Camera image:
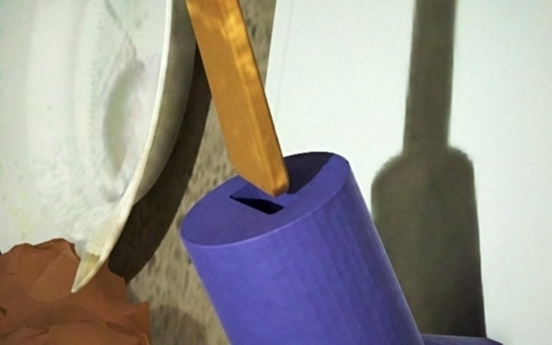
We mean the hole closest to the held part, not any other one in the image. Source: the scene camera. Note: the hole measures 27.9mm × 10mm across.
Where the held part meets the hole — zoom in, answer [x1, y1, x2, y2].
[100, 0, 380, 280]
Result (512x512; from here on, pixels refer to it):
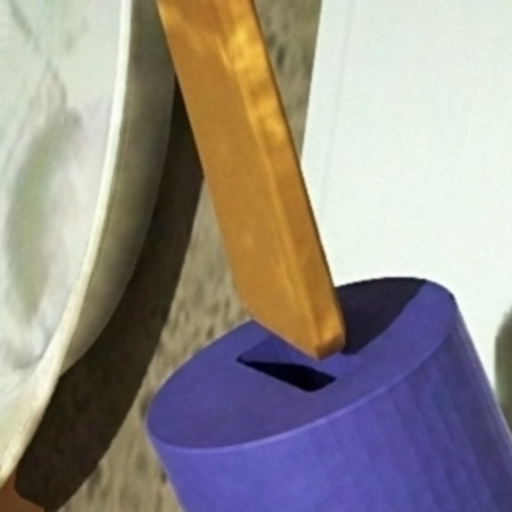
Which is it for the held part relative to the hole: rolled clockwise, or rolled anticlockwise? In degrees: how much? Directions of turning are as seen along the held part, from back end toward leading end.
0°
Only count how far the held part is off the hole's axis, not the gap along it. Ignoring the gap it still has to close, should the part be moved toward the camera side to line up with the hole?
No
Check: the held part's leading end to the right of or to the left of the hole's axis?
Right
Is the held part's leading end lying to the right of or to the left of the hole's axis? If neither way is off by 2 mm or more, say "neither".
neither
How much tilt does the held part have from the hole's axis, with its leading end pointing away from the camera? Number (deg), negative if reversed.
9
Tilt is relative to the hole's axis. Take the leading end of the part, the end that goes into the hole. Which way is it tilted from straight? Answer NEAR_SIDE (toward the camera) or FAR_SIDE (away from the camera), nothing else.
FAR_SIDE
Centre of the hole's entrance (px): [298, 359]
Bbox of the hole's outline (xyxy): [231, 327, 368, 394]
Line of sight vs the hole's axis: 69°
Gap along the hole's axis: 4.5 mm
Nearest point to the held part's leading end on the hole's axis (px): [287, 334]
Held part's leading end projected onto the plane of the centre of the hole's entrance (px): [308, 359]
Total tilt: 11°
